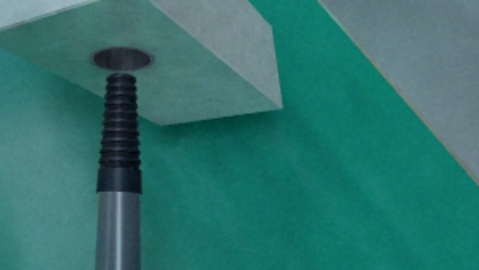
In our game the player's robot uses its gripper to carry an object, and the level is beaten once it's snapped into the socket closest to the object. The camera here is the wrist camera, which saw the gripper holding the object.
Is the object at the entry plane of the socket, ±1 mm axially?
no

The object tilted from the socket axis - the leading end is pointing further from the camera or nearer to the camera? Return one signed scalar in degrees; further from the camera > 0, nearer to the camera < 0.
-4

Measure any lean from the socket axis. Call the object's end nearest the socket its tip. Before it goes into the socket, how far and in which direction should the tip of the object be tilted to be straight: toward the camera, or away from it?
4° away from the camera

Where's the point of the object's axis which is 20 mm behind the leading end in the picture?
(120, 149)

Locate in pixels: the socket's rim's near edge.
(122, 48)

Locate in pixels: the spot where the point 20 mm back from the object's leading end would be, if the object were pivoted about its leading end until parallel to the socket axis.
(119, 148)

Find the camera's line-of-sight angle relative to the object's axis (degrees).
73

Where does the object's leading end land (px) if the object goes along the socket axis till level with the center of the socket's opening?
(121, 50)

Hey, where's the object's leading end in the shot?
(121, 75)

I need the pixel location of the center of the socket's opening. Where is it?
(121, 59)

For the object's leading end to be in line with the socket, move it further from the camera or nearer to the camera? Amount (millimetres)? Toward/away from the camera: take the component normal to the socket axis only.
6.8 mm further

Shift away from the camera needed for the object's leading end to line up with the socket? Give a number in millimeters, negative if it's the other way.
+6.8

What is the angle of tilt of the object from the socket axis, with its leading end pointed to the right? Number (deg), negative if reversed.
0

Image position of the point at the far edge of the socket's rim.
(121, 70)
